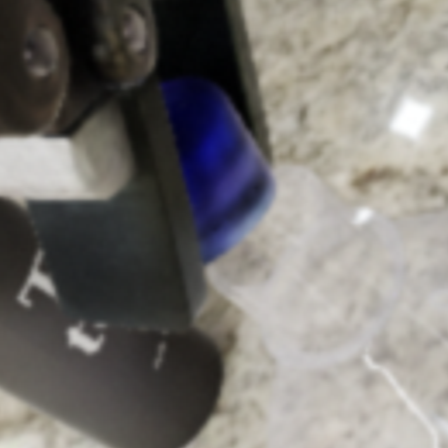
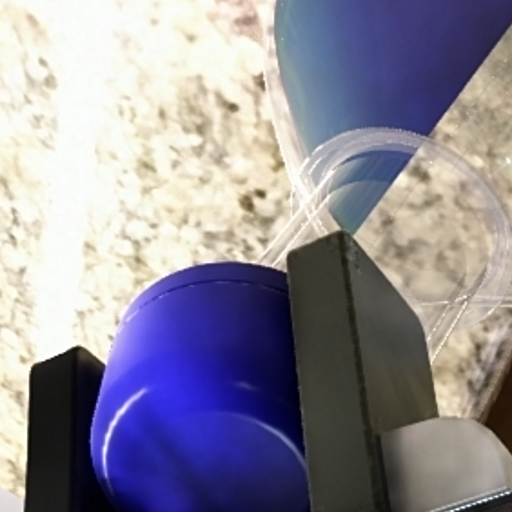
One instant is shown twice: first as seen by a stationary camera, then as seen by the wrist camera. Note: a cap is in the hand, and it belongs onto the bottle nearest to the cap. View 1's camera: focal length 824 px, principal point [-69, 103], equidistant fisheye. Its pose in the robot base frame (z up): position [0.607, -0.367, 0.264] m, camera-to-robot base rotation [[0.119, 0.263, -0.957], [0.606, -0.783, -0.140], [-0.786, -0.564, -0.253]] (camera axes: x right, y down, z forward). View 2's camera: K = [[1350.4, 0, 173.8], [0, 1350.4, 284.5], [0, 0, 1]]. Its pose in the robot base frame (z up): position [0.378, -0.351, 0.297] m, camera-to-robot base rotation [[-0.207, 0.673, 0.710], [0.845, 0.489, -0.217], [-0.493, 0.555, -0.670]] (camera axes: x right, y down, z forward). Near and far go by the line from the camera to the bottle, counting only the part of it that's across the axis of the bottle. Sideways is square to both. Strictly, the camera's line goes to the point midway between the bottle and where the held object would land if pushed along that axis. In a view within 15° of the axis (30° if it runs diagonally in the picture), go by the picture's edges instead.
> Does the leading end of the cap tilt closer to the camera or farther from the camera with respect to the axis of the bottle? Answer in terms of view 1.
closer
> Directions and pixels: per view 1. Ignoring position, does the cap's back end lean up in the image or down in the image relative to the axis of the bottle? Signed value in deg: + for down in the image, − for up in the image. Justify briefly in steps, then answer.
Leading end at [191, 226]
10 mm back along its center line: [161, 175]
If it were straight, that would be at [149, 194]
The difference has a component of 21.8 px up in the image
At about 6.55 px/mm, that's 21.8 / 6.55 = 3.3 mm
Its back end leans asin(3.3 / 10) = 19° that way, so its leading end points down in the image
Answer: -19
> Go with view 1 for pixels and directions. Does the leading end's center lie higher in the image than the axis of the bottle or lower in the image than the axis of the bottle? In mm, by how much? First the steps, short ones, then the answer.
Leading end at [191, 226], bottle at [262, 229]
Gap along the axis ≈ 12.8 mm
Pushed straight on, it lands at [241, 265]
Its miss has a component of 41.5 px down in the image
Scale that way ≈ 6.06 px/mm
Offset = 41.5 / 6.06 = 6.8 mm
Answer: 6.8 mm lower
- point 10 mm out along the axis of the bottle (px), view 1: [225, 198]
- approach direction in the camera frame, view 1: [0.79, 0.56, 0.25]
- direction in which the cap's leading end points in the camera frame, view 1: [0.55, 0.83, 0.10]
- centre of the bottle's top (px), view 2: [335, 325]
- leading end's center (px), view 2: [238, 368]
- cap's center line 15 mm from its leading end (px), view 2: [223, 449]
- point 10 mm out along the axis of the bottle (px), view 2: [301, 373]
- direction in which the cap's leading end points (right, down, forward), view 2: [0.14, -0.55, 0.82]
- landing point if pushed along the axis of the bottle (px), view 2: [284, 307]
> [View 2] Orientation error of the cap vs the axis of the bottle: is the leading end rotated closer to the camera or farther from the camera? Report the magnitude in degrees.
15° farther
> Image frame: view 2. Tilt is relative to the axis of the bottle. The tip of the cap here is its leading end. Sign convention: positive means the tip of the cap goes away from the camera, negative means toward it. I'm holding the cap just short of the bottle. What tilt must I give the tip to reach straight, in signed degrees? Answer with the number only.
-15
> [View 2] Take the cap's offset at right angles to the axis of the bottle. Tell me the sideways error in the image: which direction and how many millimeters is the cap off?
Left, 6.4 mm
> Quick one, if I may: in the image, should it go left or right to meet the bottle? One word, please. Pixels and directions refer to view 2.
right
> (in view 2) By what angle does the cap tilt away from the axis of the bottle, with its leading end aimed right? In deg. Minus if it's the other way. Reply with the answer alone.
-17
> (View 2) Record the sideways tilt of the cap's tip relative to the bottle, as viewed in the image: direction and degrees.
Left, 17°
